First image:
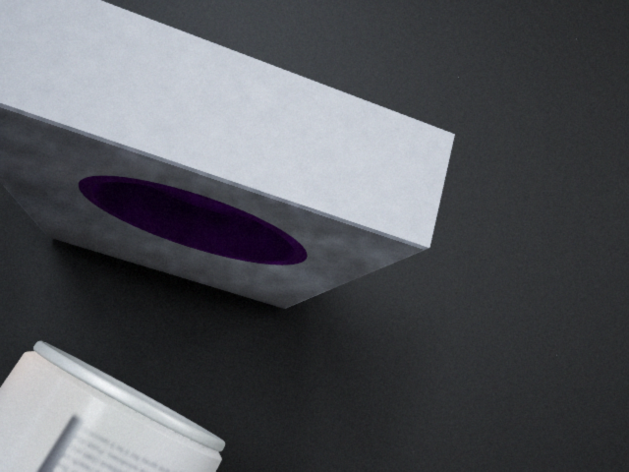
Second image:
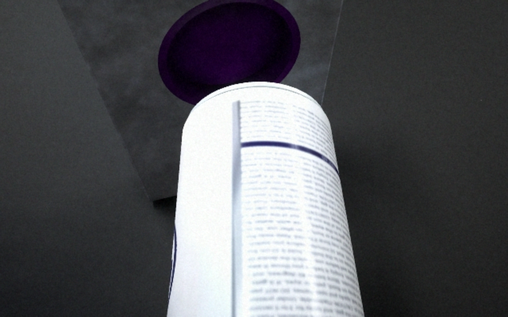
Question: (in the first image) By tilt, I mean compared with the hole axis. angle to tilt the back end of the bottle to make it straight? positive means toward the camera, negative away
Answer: -2°
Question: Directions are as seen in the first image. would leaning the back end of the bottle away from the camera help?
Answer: yes
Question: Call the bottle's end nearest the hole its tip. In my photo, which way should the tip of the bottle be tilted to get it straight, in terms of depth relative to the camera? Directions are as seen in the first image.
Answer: Toward the camera
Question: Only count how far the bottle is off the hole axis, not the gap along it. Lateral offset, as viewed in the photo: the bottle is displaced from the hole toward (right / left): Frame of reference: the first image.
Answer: Left
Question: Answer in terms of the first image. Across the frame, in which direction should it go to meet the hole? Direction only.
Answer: right
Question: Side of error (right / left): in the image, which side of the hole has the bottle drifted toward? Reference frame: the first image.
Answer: Left
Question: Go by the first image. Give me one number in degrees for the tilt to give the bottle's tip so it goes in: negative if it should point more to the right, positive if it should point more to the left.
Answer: +13°
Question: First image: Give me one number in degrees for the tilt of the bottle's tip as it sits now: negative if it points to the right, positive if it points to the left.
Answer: -13°
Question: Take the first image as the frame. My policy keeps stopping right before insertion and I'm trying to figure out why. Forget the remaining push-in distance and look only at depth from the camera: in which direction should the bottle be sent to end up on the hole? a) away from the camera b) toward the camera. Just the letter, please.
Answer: a
